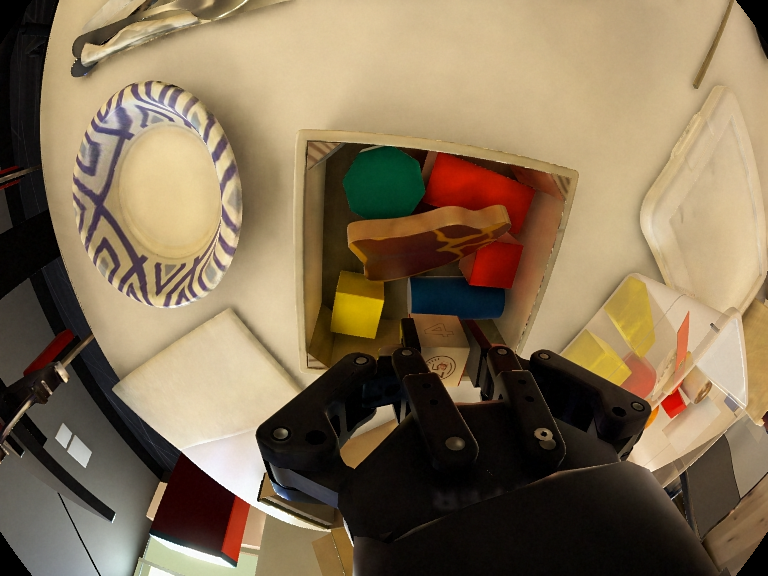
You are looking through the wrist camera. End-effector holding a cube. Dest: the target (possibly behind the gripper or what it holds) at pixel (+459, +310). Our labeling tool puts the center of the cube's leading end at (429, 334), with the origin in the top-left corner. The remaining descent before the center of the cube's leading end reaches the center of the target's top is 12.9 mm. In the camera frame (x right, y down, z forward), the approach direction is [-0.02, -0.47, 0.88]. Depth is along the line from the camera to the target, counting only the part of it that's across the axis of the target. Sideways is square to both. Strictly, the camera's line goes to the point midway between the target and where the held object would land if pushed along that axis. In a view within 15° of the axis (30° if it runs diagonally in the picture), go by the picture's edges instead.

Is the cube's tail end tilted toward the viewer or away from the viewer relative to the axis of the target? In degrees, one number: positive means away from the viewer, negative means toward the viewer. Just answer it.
2

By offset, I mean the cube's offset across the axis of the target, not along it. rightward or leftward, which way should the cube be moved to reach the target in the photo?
rightward

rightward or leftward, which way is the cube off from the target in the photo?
leftward

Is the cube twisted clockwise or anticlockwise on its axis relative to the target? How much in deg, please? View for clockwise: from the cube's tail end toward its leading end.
6 degrees clockwise

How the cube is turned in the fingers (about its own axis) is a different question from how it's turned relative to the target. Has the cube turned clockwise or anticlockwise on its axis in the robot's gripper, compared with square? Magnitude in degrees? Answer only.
5 degrees clockwise

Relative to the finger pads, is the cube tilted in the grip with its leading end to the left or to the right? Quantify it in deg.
1 degree left
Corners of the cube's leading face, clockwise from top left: (408, 312), (458, 315), (447, 352), (401, 351)
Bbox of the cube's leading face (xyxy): [401, 312, 458, 352]
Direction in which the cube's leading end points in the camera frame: [-0.04, -0.49, 0.87]
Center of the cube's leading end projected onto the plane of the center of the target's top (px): (426, 321)
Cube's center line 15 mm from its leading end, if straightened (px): (433, 349)
